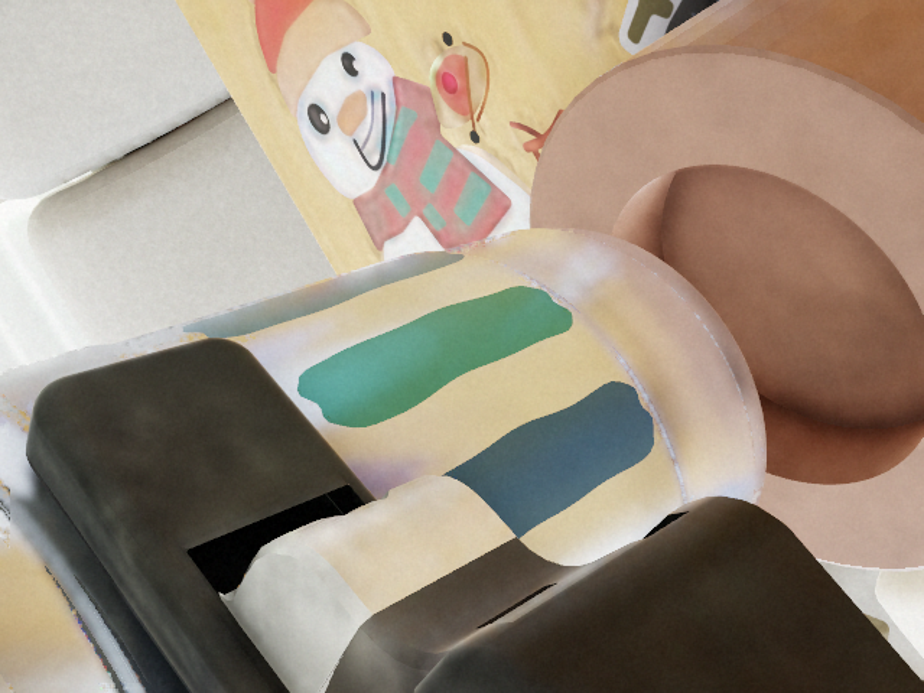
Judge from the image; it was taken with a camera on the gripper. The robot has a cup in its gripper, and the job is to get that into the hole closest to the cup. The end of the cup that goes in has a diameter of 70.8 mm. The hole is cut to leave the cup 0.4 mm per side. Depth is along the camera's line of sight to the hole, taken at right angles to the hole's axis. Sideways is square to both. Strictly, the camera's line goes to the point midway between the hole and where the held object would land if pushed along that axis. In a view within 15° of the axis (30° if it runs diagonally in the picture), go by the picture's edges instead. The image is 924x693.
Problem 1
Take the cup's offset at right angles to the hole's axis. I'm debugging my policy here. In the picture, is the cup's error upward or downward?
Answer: Upward

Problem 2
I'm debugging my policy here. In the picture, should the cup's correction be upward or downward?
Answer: Downward

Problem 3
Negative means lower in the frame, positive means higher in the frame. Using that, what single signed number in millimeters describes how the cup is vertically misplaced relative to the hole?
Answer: +9.4 mm

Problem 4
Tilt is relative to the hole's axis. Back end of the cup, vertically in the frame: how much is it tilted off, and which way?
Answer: 6°, up

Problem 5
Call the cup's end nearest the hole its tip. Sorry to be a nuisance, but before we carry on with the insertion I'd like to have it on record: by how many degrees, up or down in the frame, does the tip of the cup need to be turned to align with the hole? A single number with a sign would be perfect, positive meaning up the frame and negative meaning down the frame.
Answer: +6°

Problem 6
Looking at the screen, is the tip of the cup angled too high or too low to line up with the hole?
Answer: Too low

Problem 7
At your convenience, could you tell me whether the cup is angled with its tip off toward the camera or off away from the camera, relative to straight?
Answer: Away

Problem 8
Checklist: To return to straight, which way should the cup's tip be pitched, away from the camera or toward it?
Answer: The tip should be pitched 14° toward the camera.

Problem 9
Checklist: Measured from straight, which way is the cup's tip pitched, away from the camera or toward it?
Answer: The tip is pitched 14° away from the camera.
